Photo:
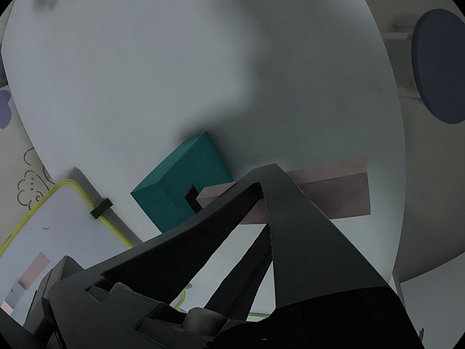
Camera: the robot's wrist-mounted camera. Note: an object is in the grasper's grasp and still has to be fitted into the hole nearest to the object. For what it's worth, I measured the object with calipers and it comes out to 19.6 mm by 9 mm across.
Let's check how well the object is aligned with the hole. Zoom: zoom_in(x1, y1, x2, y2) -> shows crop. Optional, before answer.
zoom_in(150, 80, 410, 340)
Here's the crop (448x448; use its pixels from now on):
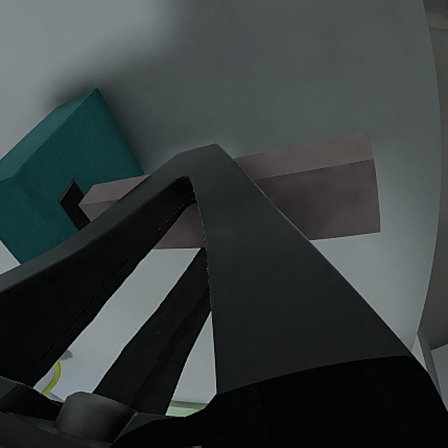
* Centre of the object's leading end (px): [103, 218]
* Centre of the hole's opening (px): [84, 217]
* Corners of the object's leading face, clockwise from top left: [93, 184], [125, 229], [113, 249], [77, 204]
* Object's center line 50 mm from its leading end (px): [261, 201]
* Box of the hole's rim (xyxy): [59, 181, 106, 253]
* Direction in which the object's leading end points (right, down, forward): [-0.78, 0.17, 0.61]
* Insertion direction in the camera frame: [-0.87, 0.27, 0.41]
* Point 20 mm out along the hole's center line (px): [134, 205]
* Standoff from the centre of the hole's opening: 12.1 mm
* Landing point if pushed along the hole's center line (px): [73, 224]
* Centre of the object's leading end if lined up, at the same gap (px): [113, 210]
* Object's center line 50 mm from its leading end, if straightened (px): [265, 175]
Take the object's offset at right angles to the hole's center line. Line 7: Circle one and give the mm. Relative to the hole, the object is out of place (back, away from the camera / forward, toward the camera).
Forward, toward the camera, 7.3 mm
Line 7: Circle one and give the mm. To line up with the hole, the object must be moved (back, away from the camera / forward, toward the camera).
Back, away from the camera, 7.3 mm
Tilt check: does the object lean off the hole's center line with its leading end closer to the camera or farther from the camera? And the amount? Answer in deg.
Farther, 12.9°
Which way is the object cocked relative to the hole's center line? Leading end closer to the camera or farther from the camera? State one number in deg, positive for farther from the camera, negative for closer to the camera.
12.9
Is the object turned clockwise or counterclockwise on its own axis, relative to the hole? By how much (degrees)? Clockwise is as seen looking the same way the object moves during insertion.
Counterclockwise, 2.0°
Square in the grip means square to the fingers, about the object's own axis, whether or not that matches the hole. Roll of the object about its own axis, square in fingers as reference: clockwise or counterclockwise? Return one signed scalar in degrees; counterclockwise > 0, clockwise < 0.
1.5
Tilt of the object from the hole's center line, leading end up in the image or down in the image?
Up
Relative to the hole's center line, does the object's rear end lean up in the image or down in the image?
Down
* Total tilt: 14.2°
